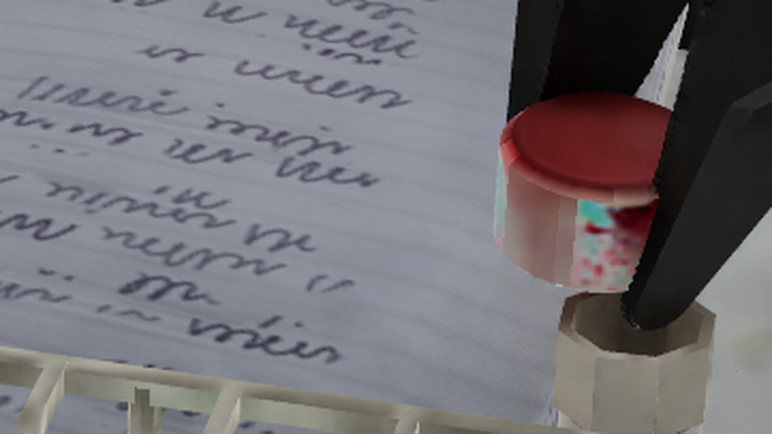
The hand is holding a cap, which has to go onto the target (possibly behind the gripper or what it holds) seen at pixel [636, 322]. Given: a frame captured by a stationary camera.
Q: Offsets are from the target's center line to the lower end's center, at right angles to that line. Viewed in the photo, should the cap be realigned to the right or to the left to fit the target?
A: Right

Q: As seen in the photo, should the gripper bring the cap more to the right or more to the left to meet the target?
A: It should bring it more to the right.

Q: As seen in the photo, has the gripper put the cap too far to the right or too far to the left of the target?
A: It has put it too far to the left.

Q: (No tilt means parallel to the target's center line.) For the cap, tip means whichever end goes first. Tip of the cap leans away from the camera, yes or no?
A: Yes

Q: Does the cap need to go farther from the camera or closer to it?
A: Closer to the camera, by 9 mm.

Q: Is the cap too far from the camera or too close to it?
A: Too far from the camera, by 9 mm.
